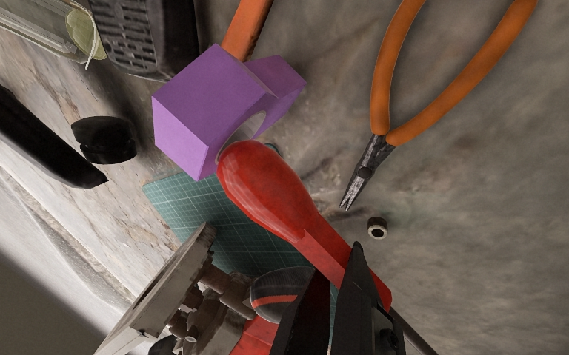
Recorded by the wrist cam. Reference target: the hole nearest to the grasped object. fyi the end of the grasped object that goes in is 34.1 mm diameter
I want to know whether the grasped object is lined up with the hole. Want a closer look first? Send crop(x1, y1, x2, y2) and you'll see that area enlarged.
crop(100, 40, 380, 320)
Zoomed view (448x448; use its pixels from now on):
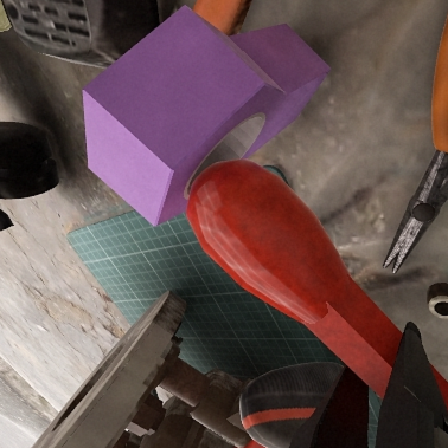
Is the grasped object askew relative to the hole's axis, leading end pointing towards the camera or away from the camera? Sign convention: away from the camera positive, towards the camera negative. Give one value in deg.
6
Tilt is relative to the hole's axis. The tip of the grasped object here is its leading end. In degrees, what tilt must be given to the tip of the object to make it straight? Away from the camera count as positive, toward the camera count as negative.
-6°
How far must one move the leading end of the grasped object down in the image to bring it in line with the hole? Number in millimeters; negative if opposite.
-9.6
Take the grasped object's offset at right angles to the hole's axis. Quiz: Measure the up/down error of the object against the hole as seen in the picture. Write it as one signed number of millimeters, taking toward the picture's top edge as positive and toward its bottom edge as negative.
-9.6 mm
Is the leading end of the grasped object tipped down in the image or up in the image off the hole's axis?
up
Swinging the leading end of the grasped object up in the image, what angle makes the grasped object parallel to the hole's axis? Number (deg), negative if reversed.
-3
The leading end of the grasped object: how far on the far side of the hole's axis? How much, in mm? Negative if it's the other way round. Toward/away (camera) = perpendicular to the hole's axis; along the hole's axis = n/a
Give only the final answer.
-10.9
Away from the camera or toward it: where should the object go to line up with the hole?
Away from it
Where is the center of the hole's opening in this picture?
(226, 157)
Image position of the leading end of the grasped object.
(207, 176)
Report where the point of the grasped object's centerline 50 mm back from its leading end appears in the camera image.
(311, 282)
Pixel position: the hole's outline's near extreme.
(217, 145)
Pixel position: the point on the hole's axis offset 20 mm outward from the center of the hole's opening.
(265, 194)
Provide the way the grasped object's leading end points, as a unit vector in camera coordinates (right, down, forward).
[-0.70, -0.71, 0.02]
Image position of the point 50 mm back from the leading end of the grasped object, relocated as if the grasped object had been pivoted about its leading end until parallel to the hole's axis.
(314, 275)
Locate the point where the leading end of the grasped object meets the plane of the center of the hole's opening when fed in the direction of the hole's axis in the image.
(202, 171)
